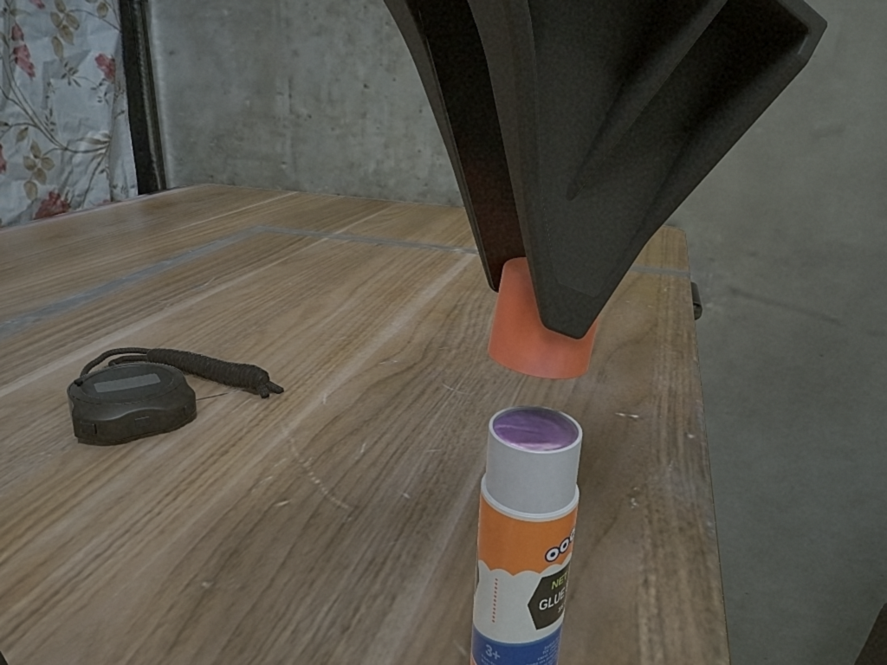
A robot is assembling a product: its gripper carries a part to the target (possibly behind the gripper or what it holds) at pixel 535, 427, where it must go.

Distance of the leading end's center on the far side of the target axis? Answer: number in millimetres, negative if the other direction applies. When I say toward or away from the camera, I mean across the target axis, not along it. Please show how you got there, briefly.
Leading end at [537, 358], target at [535, 427]
Gap along the axis ≈ 15.5 mm
Pushed straight on, it lands at [532, 408]
Its miss has a component of 17.8 px to the far side
Scale that way ≈ 1.8 px/mm
Offset = 17.8 / 1.8 = 9.9 mm
Final answer: +9.9

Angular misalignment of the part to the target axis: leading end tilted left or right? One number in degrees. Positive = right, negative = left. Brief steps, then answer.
Leading end at [537, 358]
10 mm back along its center line: [544, 323]
If it were straight, that would be at [540, 323]
The difference has a component of 3.7 px right
At about 3.84 px/mm, that's 3.7 / 3.84 = 1.0 mm
Its upper end leans asin(1.0 / 10) = 6° that way, so its leading end points left
Final answer: -6

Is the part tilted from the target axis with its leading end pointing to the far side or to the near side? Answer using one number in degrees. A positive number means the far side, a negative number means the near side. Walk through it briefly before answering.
Leading end at [537, 358]
10 mm back along its center line: [544, 323]
If it were straight, that would be at [540, 323]
The difference has a component of 0.8 px to the far side
At about 1.35 px/mm, that's 0.8 / 1.35 = 0.6 mm
Its upper end leans asin(0.6 / 10) = 3° that way, so its leading end points to the near side
Final answer: -3

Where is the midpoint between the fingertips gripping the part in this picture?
[533, 313]

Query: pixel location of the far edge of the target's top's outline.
[537, 405]

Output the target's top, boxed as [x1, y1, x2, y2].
[488, 404, 583, 452]

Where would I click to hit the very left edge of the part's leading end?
[487, 348]

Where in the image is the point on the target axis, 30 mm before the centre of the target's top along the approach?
[545, 321]

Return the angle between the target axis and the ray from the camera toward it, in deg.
60 deg

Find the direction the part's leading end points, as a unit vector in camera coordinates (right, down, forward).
[-0.13, 0.93, 0.34]
